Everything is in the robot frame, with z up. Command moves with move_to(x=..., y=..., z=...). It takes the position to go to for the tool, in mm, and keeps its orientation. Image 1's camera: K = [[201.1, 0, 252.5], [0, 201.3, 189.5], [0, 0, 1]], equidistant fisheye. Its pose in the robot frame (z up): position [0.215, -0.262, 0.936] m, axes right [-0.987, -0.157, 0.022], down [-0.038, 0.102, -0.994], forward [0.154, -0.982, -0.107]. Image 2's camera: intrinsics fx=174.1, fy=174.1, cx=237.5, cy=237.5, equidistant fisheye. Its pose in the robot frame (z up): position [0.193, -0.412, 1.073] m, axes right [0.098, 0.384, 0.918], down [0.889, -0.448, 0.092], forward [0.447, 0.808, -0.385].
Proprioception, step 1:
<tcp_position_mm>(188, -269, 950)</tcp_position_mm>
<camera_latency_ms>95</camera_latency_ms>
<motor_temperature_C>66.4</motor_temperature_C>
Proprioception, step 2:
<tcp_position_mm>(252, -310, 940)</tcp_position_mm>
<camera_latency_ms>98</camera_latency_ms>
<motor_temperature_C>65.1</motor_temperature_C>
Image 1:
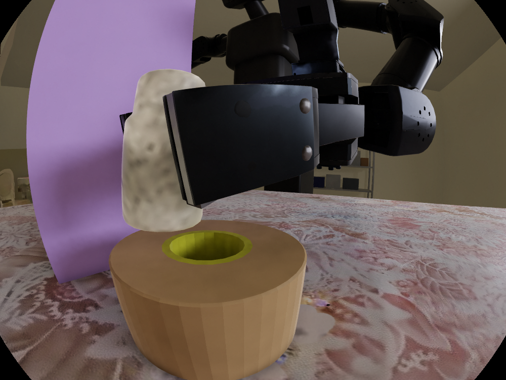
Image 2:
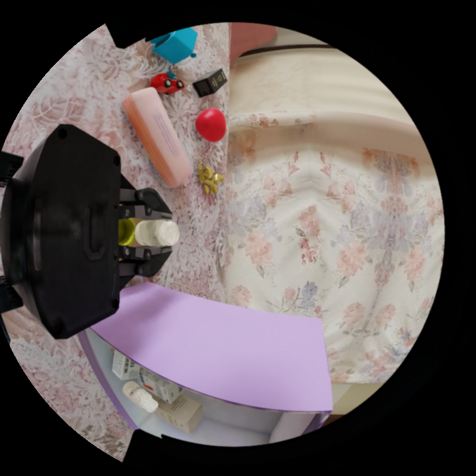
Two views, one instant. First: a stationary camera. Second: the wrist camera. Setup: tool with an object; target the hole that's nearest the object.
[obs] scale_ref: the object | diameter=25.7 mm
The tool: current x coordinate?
252 mm
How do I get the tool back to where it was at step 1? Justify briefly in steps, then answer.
Now at (252, -310, 940)
Move by (-64, 41, 10)
x: 252 - 64 = 188
y: -310 + 41 = -269
z: 940 + 10 = 950
=> move_to(x=188, y=-269, z=950)
